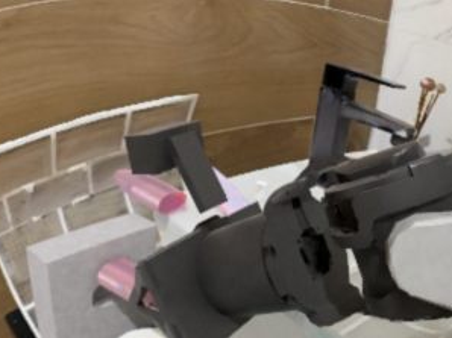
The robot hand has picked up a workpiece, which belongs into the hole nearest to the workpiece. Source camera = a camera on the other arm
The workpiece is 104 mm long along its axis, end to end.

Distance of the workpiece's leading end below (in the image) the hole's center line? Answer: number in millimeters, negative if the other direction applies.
-16.5

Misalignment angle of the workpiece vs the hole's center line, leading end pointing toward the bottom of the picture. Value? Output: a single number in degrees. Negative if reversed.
3

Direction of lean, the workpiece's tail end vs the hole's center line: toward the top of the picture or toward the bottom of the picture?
Up

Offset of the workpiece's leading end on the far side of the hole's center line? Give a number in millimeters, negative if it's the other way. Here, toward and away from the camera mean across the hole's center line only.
-16.2

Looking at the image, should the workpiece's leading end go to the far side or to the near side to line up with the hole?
Far side

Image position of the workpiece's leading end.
[112, 271]

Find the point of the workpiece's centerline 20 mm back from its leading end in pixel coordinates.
[128, 280]

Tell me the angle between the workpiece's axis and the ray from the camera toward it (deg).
50

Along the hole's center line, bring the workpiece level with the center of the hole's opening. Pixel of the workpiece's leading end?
[110, 270]

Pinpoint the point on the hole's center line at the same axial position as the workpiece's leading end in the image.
[112, 294]

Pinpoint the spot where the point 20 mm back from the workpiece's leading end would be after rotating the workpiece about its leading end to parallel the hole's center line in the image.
[126, 281]
